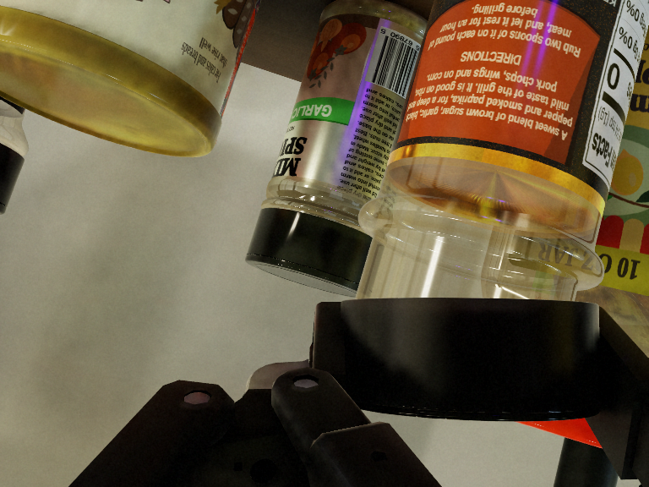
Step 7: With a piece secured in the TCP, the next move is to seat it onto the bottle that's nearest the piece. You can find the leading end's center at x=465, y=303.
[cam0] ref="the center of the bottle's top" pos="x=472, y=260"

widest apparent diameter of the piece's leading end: 256 px
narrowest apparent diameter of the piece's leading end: 10 px
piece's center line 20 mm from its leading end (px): x=465, y=394
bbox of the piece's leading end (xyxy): [341, 297, 597, 307]
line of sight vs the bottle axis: 80°
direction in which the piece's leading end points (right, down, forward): [0.02, -0.99, 0.12]
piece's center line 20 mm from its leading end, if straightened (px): x=442, y=390
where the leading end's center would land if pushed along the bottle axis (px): x=476, y=261
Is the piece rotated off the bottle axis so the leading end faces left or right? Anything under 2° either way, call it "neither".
left
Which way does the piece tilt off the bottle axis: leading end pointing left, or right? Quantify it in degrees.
left, 15°
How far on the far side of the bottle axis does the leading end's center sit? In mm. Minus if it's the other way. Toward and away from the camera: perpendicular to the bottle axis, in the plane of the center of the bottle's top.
-0.5
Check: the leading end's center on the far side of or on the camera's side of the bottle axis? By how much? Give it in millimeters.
camera's side, 0.5 mm
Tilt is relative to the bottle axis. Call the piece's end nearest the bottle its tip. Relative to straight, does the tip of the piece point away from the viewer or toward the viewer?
toward
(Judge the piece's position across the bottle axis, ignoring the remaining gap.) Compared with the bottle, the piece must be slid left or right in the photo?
Left
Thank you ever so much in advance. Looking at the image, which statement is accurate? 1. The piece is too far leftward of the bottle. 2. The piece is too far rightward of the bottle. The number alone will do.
2
